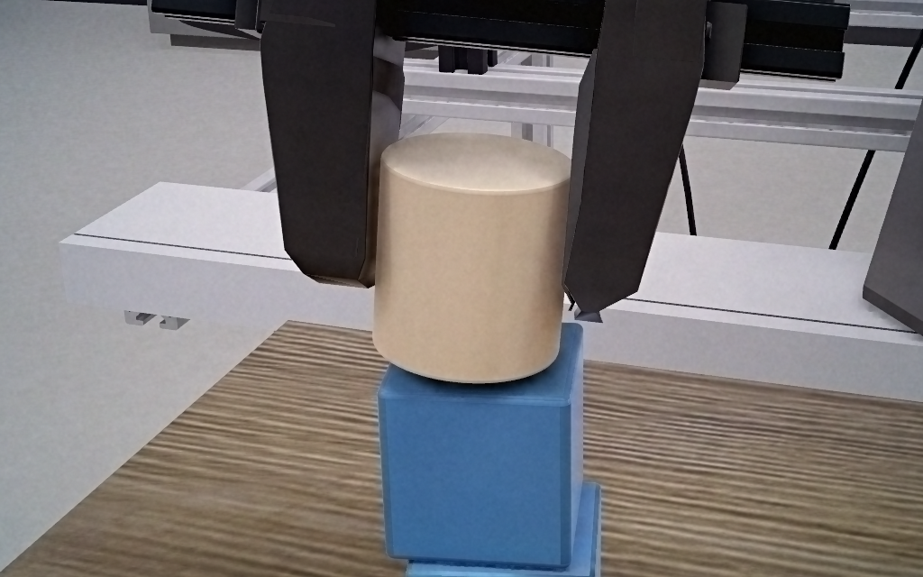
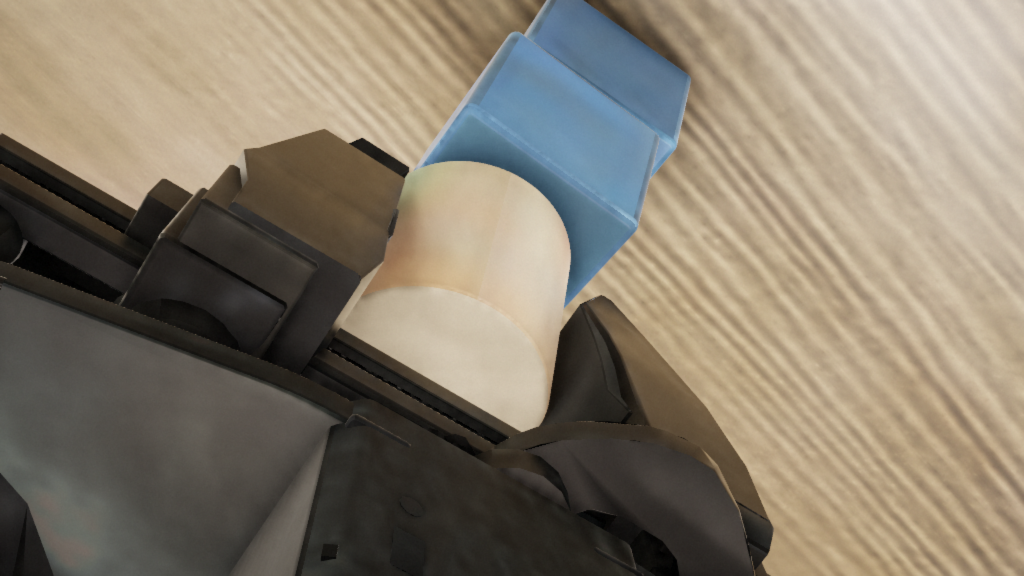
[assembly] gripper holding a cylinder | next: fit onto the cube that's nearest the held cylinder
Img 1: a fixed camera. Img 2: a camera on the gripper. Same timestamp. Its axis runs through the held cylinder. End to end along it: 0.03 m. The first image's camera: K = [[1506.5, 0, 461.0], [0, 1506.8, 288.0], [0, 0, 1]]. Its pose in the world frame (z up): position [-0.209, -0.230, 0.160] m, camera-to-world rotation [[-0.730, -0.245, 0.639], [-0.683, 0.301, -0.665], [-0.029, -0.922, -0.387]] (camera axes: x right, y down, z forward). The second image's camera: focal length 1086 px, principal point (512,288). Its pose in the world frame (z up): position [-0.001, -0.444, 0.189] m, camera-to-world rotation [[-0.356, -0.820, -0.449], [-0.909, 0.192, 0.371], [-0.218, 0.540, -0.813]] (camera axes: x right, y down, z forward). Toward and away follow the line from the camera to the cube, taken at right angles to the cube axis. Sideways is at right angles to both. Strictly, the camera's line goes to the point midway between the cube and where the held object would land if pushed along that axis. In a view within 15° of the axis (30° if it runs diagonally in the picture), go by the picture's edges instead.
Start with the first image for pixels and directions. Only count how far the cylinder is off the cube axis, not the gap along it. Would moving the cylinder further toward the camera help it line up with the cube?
No

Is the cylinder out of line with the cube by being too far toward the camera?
Yes

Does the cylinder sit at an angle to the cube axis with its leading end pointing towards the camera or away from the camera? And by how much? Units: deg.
1 degree towards

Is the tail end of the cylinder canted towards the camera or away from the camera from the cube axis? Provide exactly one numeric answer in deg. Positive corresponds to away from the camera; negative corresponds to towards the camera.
1
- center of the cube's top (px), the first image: (484,354)
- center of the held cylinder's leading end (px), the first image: (465,344)
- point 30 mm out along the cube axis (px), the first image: (479,172)
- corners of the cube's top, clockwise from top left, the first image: (407,314), (585,320), (570,400), (373,392)
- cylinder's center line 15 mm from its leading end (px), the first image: (472,253)
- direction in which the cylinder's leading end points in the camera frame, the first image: [-0.06, 0.93, 0.37]
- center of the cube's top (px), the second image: (499,234)
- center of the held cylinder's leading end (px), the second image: (469,249)
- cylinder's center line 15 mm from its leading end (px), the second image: (451,311)
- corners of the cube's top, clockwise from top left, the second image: (467,100), (642,228), (527,351), (366,240)
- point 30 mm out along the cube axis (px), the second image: (442,359)
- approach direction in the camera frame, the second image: [0.22, -0.54, 0.81]
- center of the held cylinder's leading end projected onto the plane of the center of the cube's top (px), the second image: (474,238)
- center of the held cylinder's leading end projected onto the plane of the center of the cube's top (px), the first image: (466,362)

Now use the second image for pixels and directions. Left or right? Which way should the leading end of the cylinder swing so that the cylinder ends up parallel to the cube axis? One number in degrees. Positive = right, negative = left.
5

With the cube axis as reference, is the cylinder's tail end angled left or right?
right

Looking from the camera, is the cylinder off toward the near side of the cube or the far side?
Far side
